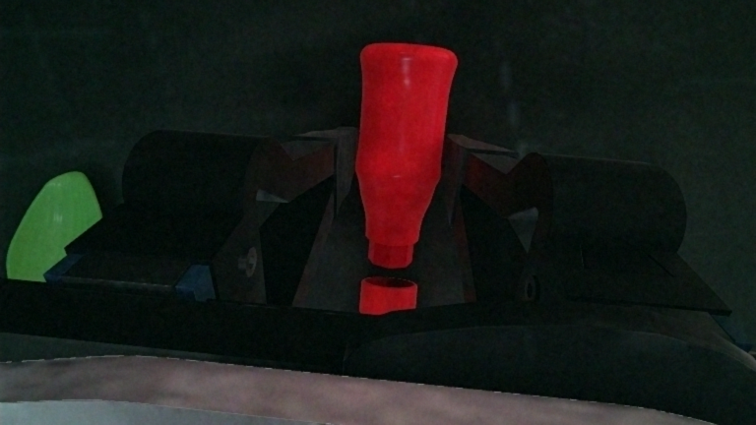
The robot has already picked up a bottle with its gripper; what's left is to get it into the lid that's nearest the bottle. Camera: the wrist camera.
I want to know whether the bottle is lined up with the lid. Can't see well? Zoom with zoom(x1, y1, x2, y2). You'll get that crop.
zoom(280, 130, 510, 360)
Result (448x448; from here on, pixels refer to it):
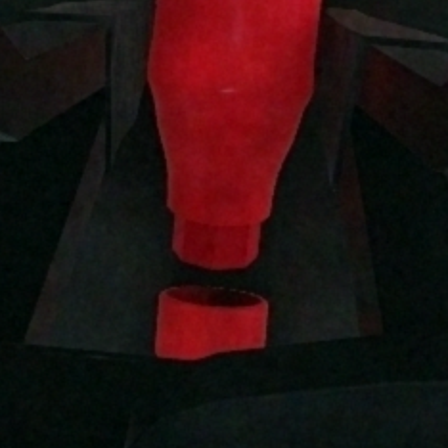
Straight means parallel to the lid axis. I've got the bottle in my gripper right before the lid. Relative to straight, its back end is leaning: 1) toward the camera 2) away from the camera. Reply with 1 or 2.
1
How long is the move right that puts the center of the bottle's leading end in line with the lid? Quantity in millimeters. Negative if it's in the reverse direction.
1
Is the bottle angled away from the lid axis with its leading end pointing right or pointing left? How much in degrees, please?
left, 0.6 deg
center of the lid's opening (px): (213, 296)
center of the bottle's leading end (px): (214, 252)
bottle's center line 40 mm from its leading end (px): (234, 38)
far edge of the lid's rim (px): (214, 287)
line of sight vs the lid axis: 78.9 deg
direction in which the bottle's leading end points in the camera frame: [-0.08, 0.95, 0.29]
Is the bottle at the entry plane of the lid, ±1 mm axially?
no
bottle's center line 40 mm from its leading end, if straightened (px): (232, 38)
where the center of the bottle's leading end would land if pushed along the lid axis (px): (211, 296)
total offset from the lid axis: 1 mm
